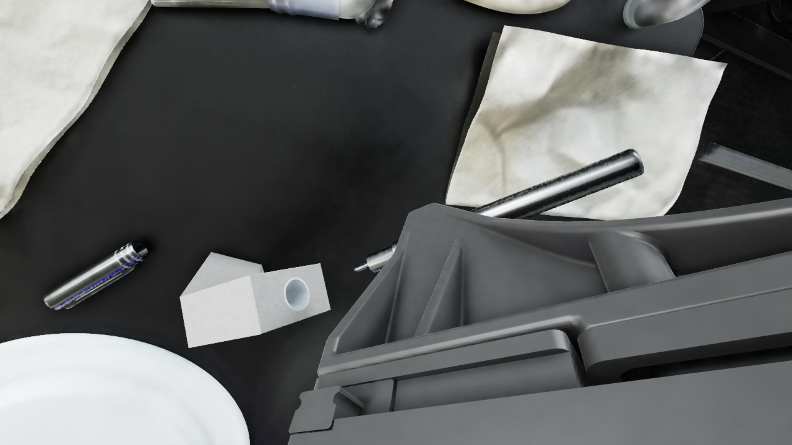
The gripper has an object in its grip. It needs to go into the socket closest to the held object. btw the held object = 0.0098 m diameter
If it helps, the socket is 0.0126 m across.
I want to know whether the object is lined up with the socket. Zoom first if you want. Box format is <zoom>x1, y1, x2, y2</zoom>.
<zoom>240, 210, 400, 370</zoom>
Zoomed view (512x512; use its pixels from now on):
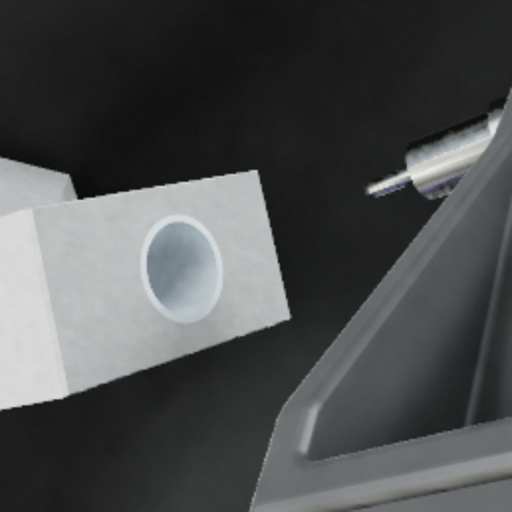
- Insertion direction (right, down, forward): [-0.83, 0.27, 0.48]
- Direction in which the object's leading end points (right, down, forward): [-0.84, 0.36, 0.41]
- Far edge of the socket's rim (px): (216, 259)
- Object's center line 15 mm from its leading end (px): (462, 154)
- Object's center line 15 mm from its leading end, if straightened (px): (461, 166)
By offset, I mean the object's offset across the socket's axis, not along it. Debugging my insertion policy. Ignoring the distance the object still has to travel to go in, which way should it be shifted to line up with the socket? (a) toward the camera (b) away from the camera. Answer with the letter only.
a
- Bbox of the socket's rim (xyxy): [146, 222, 217, 315]
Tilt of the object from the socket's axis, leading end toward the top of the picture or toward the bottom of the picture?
Down
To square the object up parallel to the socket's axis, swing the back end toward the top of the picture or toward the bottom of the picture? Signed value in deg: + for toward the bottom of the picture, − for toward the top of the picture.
5
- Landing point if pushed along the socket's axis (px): (219, 231)
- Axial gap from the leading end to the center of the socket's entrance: 26.5 mm
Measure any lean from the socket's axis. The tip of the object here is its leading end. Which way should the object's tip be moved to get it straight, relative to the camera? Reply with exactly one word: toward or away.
away
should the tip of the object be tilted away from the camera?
yes
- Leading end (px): (366, 191)
